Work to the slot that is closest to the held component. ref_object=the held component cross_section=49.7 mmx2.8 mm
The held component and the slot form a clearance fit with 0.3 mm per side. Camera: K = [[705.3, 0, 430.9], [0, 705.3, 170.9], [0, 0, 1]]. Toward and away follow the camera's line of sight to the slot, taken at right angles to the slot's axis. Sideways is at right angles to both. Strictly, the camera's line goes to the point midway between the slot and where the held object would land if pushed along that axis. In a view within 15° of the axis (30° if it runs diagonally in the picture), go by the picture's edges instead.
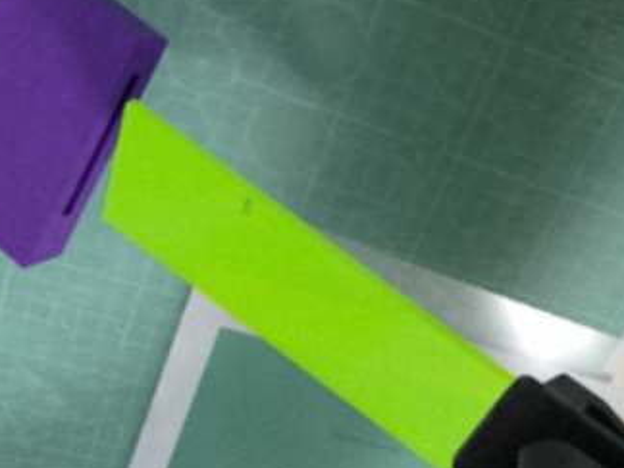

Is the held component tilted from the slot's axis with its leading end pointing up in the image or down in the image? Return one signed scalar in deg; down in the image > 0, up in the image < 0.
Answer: 3
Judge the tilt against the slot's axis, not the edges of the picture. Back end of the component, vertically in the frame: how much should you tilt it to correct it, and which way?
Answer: 3°, down
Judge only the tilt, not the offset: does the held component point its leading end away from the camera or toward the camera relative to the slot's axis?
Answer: toward
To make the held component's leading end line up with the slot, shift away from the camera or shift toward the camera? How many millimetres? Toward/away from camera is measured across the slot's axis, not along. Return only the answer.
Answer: toward, 0.1 mm
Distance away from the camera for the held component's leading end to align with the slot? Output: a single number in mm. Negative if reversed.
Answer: -0.1
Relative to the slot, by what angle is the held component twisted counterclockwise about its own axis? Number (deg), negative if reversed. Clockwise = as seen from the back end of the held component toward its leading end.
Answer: 22
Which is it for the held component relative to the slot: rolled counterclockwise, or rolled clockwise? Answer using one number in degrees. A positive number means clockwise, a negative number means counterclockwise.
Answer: -22
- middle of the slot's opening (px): [99, 147]
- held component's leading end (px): [116, 162]
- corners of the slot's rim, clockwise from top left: [131, 74], [140, 74], [70, 214], [61, 216]
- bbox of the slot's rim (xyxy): [61, 74, 140, 216]
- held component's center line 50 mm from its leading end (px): [257, 266]
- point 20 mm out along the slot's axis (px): [151, 189]
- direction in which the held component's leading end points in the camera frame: [-0.81, -0.58, 0.06]
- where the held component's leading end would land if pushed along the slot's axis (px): [99, 148]
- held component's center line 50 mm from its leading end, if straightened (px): [249, 271]
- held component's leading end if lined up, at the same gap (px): [116, 161]
